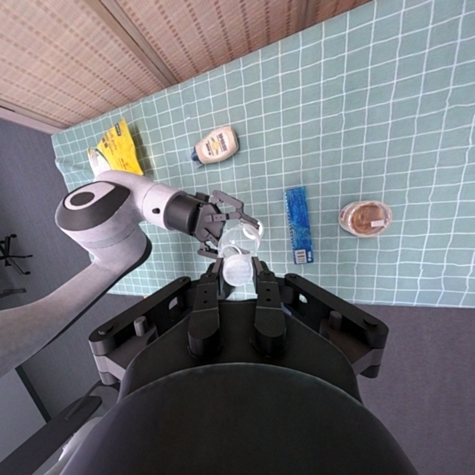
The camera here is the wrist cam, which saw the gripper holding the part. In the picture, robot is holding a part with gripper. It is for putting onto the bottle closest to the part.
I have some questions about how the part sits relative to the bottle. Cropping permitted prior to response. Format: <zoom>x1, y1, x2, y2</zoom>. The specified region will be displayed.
<zoom>190, 220, 290, 320</zoom>
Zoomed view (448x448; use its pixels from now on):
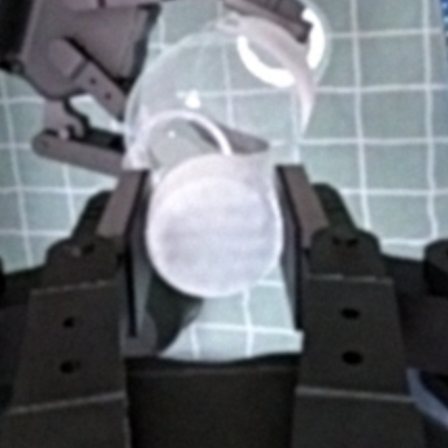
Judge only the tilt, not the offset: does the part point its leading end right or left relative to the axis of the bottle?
Left
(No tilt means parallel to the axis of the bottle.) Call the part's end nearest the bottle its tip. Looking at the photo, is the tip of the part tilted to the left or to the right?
To the left.
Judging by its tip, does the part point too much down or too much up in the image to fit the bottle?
up
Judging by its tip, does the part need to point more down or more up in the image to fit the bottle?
down
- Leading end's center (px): (213, 210)
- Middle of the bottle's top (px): (166, 177)
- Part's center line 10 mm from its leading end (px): (214, 232)
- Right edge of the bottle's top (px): (213, 182)
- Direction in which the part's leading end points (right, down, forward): [-0.01, -0.30, 0.95]
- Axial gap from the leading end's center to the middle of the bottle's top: 19.4 mm
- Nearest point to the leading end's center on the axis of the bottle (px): (141, 206)
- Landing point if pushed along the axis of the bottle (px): (231, 180)
